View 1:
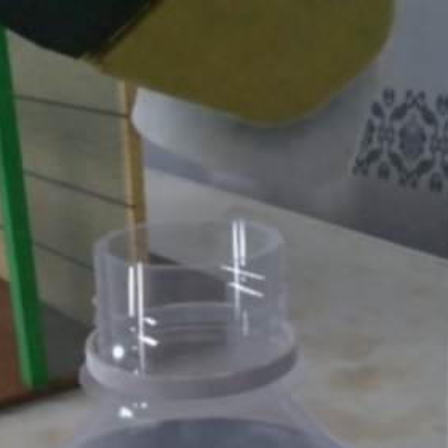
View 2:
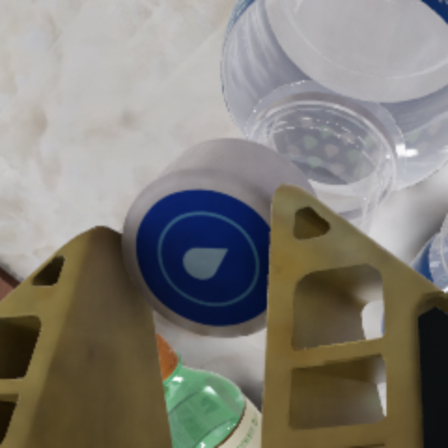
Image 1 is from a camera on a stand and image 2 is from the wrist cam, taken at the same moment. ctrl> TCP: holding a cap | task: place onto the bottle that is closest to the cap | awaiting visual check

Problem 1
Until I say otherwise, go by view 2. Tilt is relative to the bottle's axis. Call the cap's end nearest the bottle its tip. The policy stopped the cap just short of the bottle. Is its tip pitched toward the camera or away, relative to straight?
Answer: Its tip is pitched away from the camera.
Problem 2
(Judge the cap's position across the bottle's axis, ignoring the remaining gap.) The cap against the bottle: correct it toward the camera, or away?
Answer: away
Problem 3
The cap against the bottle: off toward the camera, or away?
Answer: toward the camera
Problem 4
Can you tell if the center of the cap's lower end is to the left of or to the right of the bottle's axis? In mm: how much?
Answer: Left, 10.0 mm
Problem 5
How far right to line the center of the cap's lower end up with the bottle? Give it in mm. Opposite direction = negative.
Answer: 10.0
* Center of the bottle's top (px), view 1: [186, 241]
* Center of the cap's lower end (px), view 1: [242, 143]
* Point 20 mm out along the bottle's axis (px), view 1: [180, 85]
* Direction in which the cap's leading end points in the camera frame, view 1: [-0.20, 0.80, 0.56]
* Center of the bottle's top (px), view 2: [301, 211]
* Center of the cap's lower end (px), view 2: [236, 221]
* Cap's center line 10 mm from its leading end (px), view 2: [217, 246]
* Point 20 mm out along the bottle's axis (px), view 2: [272, 286]
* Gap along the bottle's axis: 11.4 mm
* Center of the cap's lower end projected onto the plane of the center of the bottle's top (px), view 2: [254, 181]
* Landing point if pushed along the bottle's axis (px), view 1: [243, 226]
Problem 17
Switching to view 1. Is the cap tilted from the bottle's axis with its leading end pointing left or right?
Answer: Left
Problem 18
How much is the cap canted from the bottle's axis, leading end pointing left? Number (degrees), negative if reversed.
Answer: 16
